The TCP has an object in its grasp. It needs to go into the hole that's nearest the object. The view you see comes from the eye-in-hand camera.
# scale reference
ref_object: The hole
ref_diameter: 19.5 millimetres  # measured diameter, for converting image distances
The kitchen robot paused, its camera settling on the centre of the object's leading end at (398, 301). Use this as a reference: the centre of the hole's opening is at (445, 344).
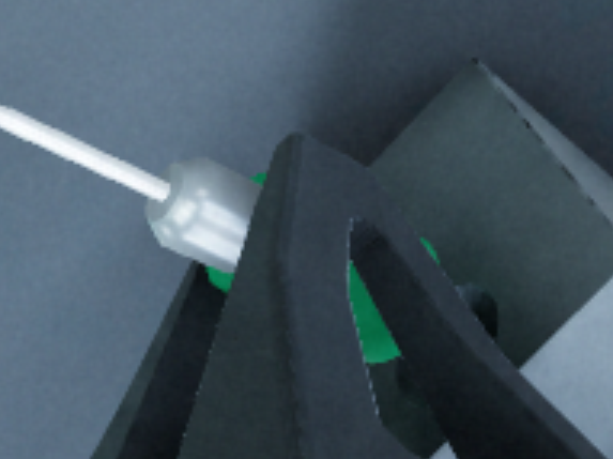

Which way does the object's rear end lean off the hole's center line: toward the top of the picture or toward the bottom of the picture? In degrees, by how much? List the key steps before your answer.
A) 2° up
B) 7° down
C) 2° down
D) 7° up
Leading end at (398, 301)
50 mm back along its center line: (84, 154)
If it were straight, that would be at (109, 107)
The difference has a component of 52.9 px toward the bottom of the picture
At about 8.61 px/mm, that's 52.9 / 8.61 = 6.1 mm
Its rear end leans asin(6.1 / 50) = 7° that way, so its leading end points toward the top of the picture
Answer: B

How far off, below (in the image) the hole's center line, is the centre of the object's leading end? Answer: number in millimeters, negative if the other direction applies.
-1.4

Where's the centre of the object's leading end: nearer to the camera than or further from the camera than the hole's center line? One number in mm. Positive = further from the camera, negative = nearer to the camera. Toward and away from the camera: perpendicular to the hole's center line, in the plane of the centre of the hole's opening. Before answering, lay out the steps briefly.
Leading end at (398, 301), hole at (445, 344)
Gap along the axis ≈ 9.4 mm
Pushed straight in, it lands at (442, 331)
Its miss has a component of 9.7 px further from the camera
Scale that way ≈ 4.24 px/mm
Offset = 9.7 / 4.24 = 2.3 mm
Answer: +2.3
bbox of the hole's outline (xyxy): [395, 283, 498, 408]
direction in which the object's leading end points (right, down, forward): [0.71, 0.41, 0.58]
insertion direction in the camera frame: [0.66, 0.52, 0.55]
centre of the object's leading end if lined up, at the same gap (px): (401, 315)
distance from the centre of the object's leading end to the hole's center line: 2.7 mm
